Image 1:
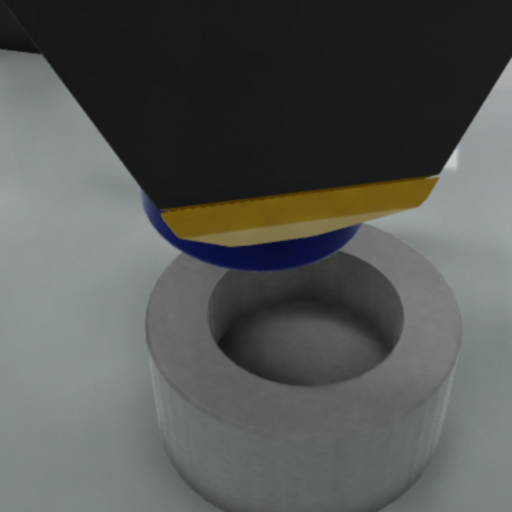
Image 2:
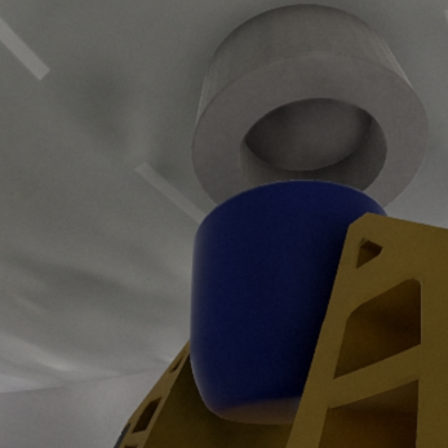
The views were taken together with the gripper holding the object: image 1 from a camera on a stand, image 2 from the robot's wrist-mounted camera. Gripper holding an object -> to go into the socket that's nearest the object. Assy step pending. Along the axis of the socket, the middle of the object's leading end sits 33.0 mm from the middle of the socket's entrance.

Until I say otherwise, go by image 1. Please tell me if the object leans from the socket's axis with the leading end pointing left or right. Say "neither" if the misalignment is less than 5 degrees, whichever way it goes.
neither
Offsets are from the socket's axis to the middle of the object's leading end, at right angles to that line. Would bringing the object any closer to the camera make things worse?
Yes
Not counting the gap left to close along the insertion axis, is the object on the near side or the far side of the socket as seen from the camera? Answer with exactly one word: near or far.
near
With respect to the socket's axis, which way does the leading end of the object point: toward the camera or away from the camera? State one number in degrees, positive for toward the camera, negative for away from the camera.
-1
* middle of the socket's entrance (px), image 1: (306, 310)
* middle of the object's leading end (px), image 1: (256, 201)
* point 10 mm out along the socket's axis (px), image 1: (308, 278)
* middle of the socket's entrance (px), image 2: (313, 161)
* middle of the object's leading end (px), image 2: (292, 240)
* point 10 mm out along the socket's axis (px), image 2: (317, 185)
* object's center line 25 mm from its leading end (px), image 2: (306, 346)
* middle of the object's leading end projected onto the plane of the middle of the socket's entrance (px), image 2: (282, 145)
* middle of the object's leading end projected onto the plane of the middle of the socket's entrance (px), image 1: (257, 317)
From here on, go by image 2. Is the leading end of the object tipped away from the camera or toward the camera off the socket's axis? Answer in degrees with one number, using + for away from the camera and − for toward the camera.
-3
